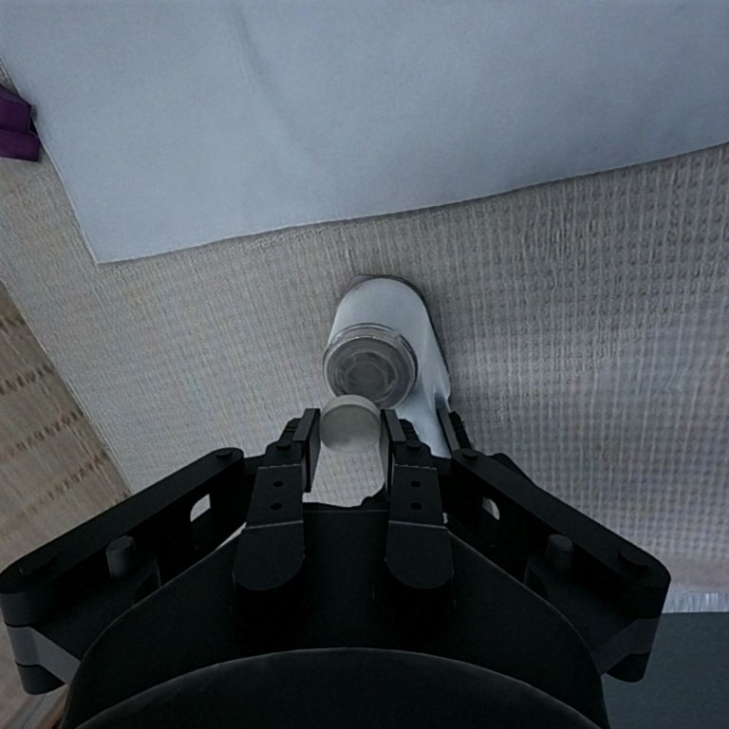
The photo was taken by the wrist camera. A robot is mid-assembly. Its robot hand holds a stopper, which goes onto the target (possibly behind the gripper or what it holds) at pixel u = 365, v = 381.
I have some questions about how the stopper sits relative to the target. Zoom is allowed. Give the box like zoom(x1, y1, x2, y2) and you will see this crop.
zoom(290, 330, 450, 490)
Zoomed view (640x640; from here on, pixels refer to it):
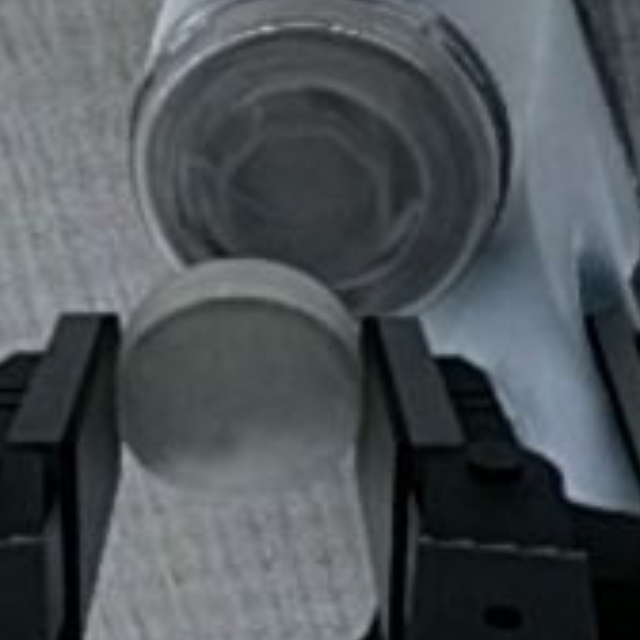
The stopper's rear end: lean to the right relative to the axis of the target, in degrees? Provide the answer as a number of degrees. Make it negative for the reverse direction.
10
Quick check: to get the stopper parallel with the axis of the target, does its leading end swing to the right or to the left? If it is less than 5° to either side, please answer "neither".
right
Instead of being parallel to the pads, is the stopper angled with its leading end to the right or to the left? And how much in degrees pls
0°
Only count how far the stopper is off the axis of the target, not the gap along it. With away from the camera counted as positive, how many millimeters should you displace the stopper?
-11.9 mm
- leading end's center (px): (239, 364)
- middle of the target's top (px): (302, 205)
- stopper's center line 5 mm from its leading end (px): (239, 388)
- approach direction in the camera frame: [0.14, -0.40, 0.90]
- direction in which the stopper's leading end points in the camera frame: [-0.03, -0.42, 0.91]
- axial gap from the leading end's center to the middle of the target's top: 2.25 cm
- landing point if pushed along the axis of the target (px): (268, 274)
